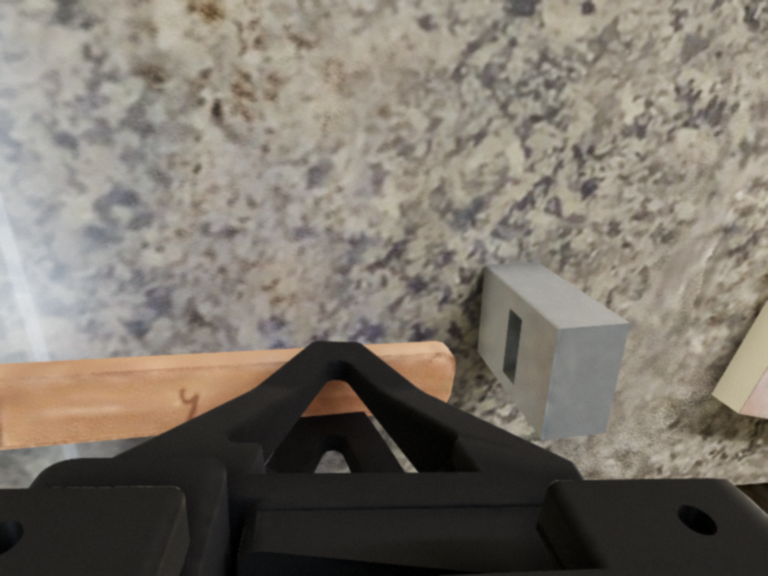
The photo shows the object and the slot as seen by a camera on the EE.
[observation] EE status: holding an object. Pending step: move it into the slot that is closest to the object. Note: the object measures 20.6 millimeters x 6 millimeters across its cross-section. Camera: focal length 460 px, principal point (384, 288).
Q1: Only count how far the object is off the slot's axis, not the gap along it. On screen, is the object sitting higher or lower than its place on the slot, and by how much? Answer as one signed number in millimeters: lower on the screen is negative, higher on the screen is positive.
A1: -6.7 mm
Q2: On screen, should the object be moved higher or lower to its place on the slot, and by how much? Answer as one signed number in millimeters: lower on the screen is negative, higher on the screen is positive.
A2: +6.7 mm
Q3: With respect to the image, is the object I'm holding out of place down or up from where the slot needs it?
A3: down
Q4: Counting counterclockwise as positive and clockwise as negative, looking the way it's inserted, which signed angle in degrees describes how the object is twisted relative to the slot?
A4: -3°
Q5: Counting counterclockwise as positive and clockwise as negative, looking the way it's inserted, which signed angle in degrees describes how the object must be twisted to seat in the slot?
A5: 3°
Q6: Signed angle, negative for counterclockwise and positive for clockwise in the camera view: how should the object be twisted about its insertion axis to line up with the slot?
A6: -3°
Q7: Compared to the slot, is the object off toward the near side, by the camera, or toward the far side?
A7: Toward the near side, 3.1 mm.
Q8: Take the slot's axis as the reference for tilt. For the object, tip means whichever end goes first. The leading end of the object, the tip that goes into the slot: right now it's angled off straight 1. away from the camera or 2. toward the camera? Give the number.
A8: 1
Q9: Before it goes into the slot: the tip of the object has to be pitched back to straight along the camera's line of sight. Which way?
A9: Toward the lens
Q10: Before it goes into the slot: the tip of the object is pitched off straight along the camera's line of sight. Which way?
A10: Away from the lens
